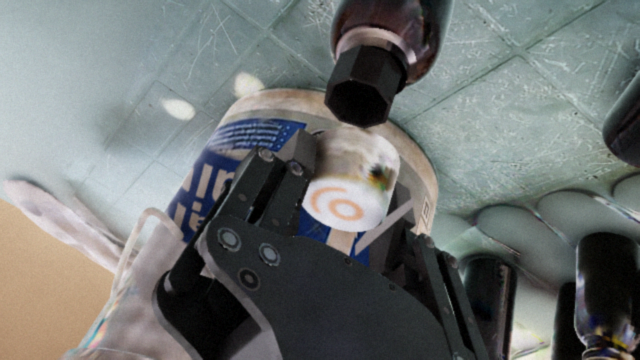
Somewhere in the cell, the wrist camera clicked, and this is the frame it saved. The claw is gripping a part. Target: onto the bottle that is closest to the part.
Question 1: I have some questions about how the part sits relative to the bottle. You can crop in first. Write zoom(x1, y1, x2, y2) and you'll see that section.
zoom(270, 30, 480, 240)
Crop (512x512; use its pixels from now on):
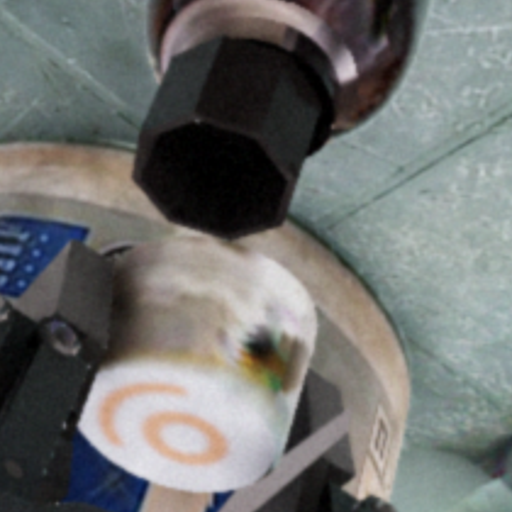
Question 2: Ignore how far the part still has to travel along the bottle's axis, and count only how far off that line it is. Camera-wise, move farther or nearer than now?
Nearer
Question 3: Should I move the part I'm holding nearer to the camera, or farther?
I should move it nearer.
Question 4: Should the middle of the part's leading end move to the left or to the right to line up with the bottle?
left
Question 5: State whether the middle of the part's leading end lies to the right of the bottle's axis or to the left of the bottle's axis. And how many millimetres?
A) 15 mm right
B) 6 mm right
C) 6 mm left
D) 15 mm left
B
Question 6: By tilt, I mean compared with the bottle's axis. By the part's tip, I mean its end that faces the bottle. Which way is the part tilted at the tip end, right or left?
Left
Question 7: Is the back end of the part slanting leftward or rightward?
It slants rightward.
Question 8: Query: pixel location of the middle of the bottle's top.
(212, 179)
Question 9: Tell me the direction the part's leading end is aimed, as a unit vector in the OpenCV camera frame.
[0.26, -0.78, 0.57]
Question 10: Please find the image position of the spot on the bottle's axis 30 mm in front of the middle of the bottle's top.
(157, 329)
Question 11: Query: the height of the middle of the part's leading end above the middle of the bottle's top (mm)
23
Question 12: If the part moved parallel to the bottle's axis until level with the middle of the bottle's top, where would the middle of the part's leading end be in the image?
(248, 198)
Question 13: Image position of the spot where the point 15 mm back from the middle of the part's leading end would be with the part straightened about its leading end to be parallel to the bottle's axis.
(180, 395)
